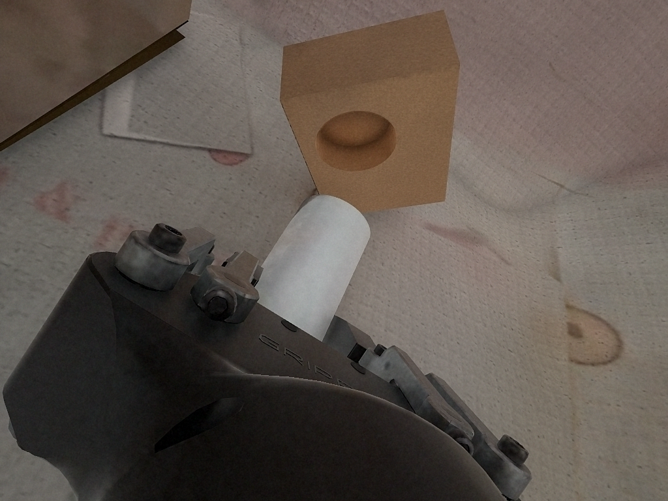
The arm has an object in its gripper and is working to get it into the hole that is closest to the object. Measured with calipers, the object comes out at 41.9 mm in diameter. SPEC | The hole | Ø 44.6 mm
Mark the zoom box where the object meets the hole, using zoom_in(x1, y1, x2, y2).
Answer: zoom_in(100, 10, 460, 370)
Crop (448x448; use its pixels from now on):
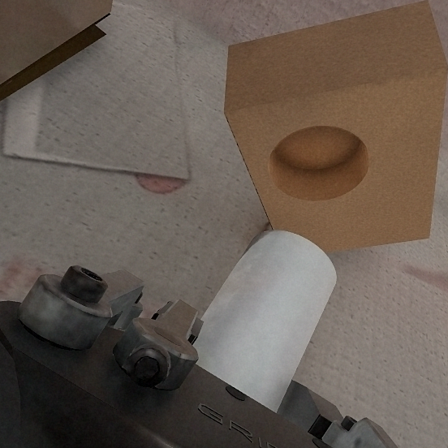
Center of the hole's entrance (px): (318, 167)
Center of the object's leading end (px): (292, 265)
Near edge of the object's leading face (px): (291, 232)
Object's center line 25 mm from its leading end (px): (268, 308)
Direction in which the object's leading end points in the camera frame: [0.39, -0.75, 0.53]
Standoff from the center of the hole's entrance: 37.4 mm
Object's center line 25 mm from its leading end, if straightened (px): (293, 316)
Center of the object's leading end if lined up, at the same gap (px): (323, 235)
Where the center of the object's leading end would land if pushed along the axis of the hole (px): (290, 200)

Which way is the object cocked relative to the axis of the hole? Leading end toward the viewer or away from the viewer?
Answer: Away

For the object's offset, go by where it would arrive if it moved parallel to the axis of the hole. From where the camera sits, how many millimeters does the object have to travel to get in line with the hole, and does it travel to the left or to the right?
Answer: 13.8 mm, to the right

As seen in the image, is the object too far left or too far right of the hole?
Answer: Too far left

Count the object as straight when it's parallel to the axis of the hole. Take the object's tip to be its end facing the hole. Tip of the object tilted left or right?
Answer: Right

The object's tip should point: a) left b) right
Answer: a

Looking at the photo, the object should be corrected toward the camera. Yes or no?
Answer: Yes
